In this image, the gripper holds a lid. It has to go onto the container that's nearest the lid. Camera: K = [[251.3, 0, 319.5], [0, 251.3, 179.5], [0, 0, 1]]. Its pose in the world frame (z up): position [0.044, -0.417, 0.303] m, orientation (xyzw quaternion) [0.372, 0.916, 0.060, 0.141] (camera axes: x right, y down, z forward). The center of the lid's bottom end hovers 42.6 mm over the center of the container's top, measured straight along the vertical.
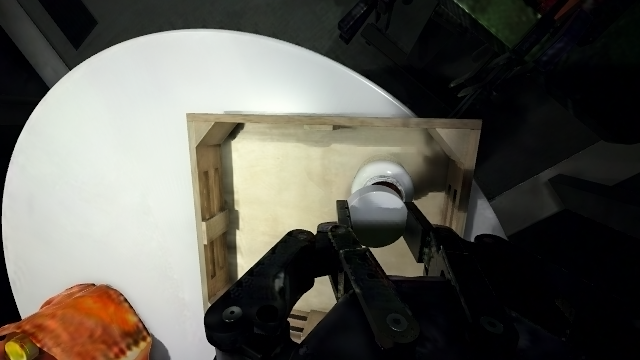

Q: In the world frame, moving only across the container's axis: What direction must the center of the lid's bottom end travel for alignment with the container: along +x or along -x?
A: -x
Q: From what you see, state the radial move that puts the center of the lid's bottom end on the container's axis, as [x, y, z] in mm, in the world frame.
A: [-2.4, 7.2, 0.0]
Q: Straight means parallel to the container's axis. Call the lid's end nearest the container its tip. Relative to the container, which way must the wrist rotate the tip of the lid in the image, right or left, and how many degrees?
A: Right, 10 degrees
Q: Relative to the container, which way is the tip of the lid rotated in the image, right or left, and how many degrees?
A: Left, 10 degrees
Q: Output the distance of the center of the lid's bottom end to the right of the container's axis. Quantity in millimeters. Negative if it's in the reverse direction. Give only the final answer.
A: -6.6
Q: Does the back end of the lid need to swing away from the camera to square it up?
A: No
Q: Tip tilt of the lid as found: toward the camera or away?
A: As found, the tip is tilted 7° toward the camera.
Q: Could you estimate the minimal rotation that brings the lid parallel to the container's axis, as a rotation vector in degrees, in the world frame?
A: [12, 3, 0]
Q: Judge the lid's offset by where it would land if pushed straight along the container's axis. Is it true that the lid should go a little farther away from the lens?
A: Yes
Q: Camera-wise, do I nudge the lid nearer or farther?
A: farther
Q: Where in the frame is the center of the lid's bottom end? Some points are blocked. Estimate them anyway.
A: [373, 213]
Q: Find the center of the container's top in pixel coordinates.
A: [382, 199]
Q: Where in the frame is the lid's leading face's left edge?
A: [343, 215]
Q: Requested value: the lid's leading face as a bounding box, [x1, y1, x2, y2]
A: [343, 184, 404, 239]
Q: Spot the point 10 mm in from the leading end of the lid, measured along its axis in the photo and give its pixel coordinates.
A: [376, 220]
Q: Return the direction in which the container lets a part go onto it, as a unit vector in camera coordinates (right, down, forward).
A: [0.21, -0.21, 0.95]
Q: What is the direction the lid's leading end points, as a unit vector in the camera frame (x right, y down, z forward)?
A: [0.02, -0.32, 0.95]
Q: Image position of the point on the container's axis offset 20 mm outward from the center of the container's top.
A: [383, 207]
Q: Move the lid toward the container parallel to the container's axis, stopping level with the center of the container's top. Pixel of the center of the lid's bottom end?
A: [374, 195]
